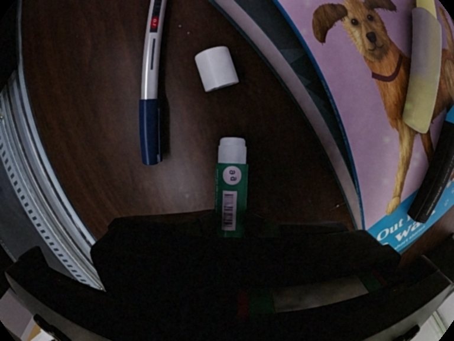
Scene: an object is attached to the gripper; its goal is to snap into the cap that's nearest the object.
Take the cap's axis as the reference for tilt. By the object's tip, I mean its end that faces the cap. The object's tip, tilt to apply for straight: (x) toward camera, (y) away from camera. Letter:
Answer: x

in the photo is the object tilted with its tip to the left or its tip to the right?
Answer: right

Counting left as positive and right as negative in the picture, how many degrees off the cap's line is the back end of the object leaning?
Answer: 18°

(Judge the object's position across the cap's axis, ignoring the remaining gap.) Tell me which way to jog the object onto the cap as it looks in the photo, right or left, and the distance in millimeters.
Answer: Right, 3.1 millimeters

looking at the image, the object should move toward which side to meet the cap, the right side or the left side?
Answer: the right side

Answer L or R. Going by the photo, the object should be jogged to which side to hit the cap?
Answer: R
